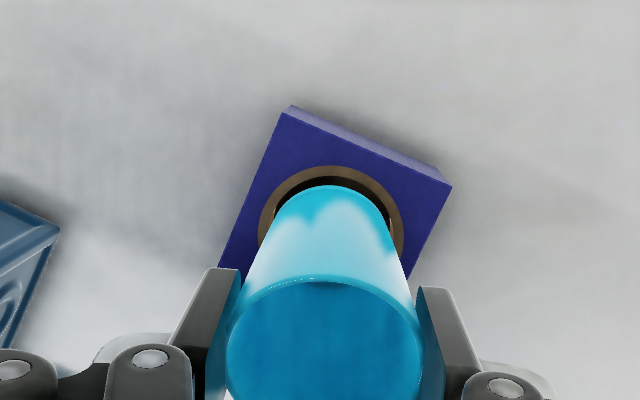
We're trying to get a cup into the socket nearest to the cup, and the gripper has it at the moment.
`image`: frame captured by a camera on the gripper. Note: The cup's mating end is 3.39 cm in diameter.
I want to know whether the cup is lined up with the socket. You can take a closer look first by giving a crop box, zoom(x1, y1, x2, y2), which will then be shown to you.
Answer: zoom(160, 70, 490, 400)
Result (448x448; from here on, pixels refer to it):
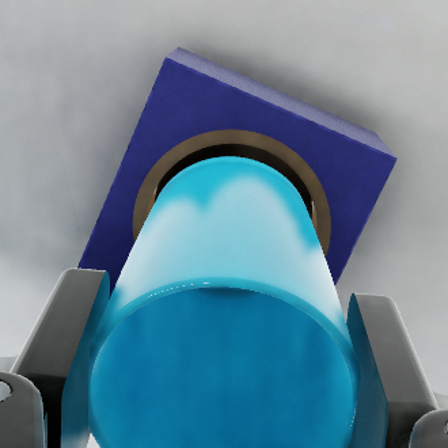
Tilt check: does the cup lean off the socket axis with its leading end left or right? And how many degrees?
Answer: 0 degrees
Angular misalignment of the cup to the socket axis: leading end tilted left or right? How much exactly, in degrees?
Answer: 0 degrees
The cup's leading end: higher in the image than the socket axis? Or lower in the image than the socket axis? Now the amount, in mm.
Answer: higher, 2.3 mm
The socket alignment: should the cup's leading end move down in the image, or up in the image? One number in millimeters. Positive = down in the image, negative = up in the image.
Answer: 2.3
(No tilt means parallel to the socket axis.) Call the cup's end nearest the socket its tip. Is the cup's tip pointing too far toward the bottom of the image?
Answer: No
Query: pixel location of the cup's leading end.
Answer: (230, 226)
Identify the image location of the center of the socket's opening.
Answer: (231, 227)
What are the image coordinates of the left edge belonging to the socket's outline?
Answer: (146, 226)
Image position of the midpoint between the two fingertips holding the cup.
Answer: (224, 331)
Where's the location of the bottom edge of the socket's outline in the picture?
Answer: (231, 308)
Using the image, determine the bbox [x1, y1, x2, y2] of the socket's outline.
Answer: [146, 144, 316, 308]
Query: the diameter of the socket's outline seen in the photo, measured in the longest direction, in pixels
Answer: 170 px
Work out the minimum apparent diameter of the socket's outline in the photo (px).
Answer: 164 px
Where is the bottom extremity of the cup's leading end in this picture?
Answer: (230, 294)
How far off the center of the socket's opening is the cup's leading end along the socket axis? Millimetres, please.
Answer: Hard to tell from nearly end-on: about 0 to 20 mm. A side view would help.
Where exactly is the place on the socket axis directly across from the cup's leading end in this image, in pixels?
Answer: (230, 238)
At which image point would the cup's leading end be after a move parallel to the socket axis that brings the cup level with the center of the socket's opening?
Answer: (231, 216)
